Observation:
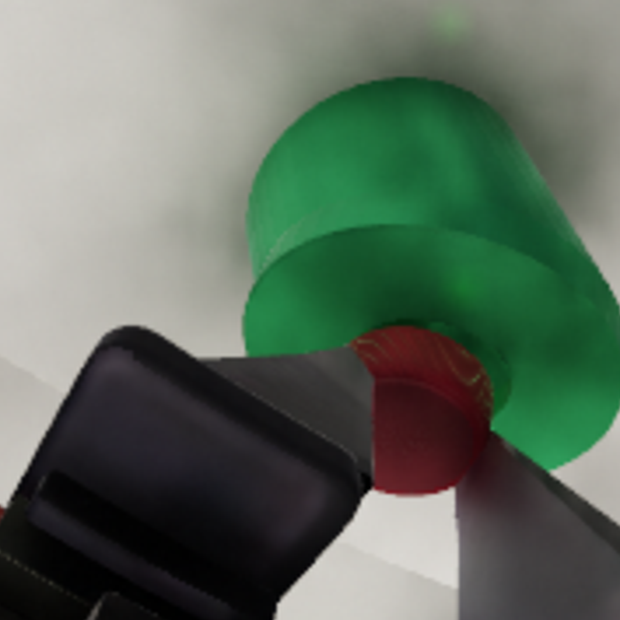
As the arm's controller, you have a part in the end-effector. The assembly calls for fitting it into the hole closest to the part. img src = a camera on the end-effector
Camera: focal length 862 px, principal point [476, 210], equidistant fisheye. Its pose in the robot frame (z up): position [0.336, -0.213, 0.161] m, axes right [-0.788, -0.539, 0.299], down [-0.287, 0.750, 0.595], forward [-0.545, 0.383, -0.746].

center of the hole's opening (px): [428, 378]
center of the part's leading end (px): [409, 396]
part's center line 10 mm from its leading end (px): [402, 431]
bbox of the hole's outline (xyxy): [346, 319, 511, 428]
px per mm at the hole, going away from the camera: 3.1
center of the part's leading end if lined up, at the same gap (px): [416, 427]
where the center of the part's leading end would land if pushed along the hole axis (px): [422, 345]
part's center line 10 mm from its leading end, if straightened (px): [398, 439]

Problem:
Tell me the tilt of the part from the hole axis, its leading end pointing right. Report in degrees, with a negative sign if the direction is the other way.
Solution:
-2

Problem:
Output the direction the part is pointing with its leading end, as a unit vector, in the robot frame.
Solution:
[-0.40, -0.02, -0.91]

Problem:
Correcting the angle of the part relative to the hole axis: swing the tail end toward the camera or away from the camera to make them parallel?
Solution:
away

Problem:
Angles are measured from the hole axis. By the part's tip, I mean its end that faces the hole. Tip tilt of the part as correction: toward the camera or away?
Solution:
As correction, the tip should be tilted 13° toward the camera.

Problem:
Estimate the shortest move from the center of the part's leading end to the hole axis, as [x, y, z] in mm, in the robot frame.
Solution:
[-6.0, 7.4, 0.3]

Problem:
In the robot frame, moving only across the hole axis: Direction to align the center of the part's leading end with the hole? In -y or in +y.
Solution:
+y

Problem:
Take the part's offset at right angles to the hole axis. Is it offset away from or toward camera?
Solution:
Toward

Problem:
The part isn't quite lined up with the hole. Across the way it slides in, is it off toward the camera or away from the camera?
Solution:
toward
